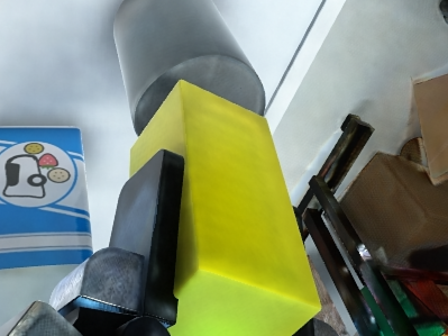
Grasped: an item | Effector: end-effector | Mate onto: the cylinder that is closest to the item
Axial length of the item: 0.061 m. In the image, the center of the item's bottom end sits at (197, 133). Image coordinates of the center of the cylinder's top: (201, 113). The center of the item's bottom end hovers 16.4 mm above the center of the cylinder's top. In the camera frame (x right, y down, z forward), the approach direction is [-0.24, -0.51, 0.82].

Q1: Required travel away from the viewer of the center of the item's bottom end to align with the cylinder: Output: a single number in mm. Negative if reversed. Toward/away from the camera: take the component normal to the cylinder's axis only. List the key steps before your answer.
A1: Leading end at (197, 133), cylinder at (201, 113)
Gap along the axis ≈ 16.4 mm
Pushed straight on, it lands at (185, 101)
Its miss has a component of 16.6 px toward the viewer
Scale that way ≈ 2.48 px/mm
Offset = 16.6 / 2.48 = 6.7 mm
=> 6.7
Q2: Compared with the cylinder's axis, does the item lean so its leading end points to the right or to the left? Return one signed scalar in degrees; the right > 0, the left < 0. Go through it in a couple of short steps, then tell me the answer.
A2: Leading end at (197, 133)
50 mm back along its center line: (216, 283)
If it were straight, that would be at (251, 274)
The difference has a component of 35.4 px to the left
At about 4.62 px/mm, that's 35.4 / 4.62 = 7.7 mm
Its back end leans asin(7.7 / 50) = 9° that way, so its leading end points to the right
=> 9
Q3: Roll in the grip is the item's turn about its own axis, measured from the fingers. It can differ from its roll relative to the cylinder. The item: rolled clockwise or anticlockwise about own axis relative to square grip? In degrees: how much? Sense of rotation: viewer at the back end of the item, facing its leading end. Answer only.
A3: anticlockwise, 2°
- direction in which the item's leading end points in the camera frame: [-0.09, -0.55, 0.83]
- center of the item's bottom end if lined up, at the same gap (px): (214, 145)
